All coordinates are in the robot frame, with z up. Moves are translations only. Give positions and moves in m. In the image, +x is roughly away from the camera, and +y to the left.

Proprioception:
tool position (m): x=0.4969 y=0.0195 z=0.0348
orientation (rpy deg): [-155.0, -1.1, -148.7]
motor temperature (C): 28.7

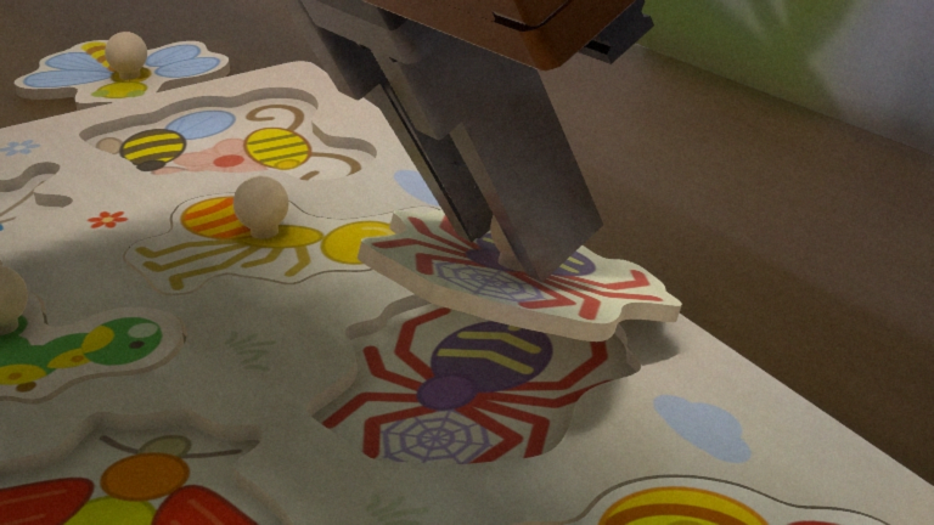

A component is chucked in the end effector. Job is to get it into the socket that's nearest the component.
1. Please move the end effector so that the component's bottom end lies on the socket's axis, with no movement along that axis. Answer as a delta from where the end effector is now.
x=-0.0043 y=0.0093 z=0.0000
